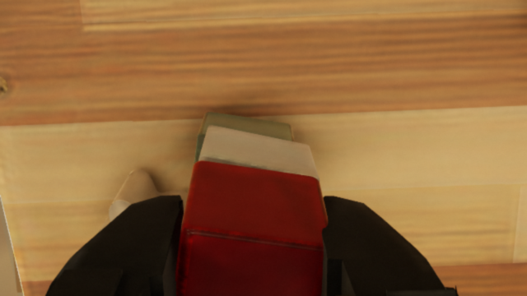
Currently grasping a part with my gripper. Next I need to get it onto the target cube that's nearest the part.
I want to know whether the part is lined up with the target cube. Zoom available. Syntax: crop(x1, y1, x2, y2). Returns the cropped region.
crop(150, 66, 380, 296)
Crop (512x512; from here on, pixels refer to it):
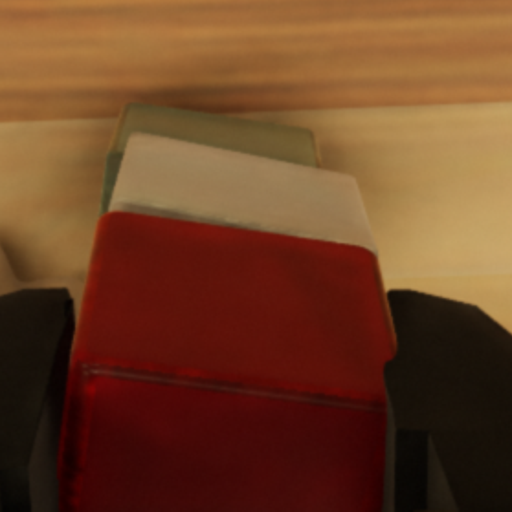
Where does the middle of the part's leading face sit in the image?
(218, 345)
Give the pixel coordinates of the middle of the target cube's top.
(219, 344)
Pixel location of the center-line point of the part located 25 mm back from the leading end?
(215, 493)
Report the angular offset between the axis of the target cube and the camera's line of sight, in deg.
24.9 degrees
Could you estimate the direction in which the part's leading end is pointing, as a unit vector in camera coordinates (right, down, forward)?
[-0.01, -0.43, 0.90]
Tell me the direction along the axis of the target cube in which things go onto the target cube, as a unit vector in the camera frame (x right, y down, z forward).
[-0.01, -0.31, 0.95]
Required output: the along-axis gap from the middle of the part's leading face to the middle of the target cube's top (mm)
4.3 mm
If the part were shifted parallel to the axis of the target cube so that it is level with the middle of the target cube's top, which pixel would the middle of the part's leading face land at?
(218, 329)
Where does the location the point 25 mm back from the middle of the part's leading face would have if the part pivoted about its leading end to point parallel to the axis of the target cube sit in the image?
(214, 462)
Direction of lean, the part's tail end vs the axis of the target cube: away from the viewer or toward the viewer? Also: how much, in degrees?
Away, 7.7 degrees
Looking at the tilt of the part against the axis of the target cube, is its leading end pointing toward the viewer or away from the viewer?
Toward
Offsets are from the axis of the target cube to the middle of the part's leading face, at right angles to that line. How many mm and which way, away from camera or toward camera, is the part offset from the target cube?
1.9 mm toward the camera.
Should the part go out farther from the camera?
Yes
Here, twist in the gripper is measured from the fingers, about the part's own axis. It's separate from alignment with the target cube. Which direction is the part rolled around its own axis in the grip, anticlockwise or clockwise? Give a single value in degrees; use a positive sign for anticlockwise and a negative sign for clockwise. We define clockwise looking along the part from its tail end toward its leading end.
-10.3
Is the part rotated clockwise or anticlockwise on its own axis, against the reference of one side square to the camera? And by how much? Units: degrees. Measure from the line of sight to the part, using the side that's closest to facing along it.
Clockwise, 7.9 degrees
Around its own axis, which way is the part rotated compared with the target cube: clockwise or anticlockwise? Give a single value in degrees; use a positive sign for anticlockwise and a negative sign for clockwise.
2.8
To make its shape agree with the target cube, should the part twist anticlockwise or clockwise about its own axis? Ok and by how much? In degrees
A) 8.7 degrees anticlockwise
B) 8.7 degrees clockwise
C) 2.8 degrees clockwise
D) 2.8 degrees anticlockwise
C
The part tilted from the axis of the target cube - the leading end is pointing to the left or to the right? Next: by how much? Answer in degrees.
Left, 0.4 degrees
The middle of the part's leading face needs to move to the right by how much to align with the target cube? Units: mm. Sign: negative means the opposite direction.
0.1
